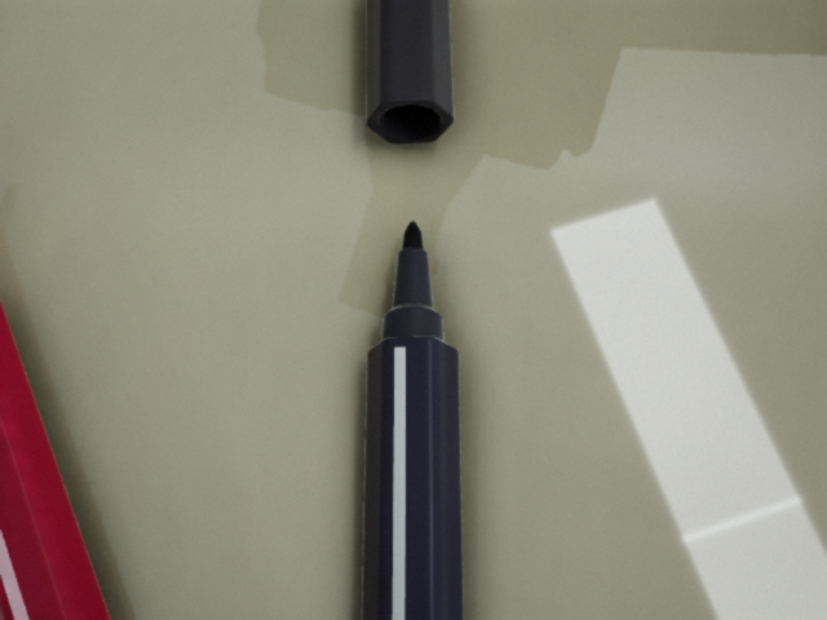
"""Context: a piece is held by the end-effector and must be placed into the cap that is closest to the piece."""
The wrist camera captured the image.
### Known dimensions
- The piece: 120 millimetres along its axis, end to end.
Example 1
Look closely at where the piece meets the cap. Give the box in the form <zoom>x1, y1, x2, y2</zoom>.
<zoom>130, 10, 560, 440</zoom>
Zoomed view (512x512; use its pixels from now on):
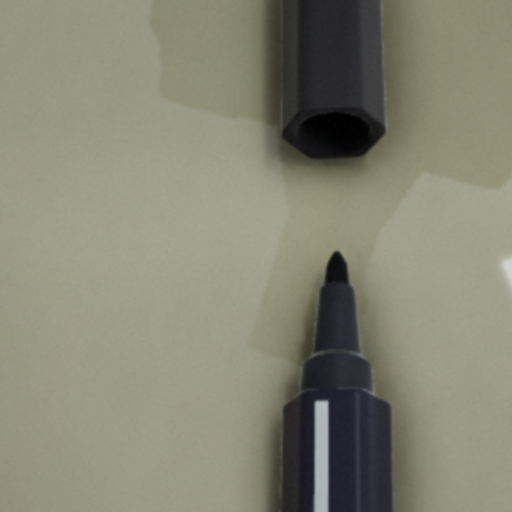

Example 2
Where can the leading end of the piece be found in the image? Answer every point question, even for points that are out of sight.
x=336, y=251

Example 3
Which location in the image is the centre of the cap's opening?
x=333, y=134

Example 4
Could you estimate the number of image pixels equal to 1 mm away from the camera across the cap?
5.1

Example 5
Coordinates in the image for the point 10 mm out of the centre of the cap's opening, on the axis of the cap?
x=335, y=214

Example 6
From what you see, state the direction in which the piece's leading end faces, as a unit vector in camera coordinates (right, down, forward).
[0.00, -0.92, 0.38]

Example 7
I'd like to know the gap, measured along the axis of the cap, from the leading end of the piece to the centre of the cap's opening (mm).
13.2 mm

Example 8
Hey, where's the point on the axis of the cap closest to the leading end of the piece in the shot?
x=335, y=240

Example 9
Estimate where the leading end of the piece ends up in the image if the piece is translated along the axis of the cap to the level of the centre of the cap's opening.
x=334, y=146

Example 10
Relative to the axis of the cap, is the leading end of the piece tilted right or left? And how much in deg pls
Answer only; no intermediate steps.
right, 1 degree

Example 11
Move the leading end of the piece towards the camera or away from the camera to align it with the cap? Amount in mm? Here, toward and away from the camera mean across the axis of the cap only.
towards, 2.4 mm

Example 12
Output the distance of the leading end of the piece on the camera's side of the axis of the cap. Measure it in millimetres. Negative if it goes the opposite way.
-2.4
